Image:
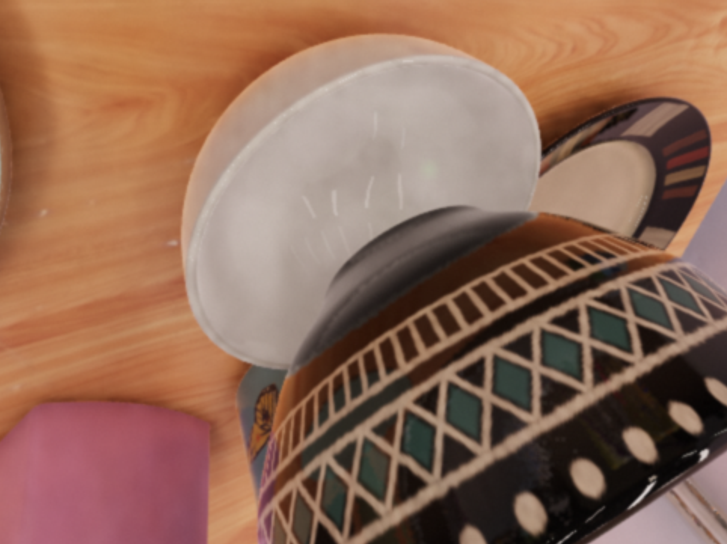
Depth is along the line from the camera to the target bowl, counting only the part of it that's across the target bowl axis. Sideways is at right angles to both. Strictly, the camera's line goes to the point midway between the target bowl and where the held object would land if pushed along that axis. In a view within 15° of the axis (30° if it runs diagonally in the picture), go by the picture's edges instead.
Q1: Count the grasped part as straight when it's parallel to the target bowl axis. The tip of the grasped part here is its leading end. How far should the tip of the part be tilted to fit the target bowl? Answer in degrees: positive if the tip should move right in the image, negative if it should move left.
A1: -6°
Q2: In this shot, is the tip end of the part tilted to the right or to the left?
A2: It's tilted to the right.
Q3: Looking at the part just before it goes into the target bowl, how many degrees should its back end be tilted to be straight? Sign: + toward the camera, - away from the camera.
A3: +10°
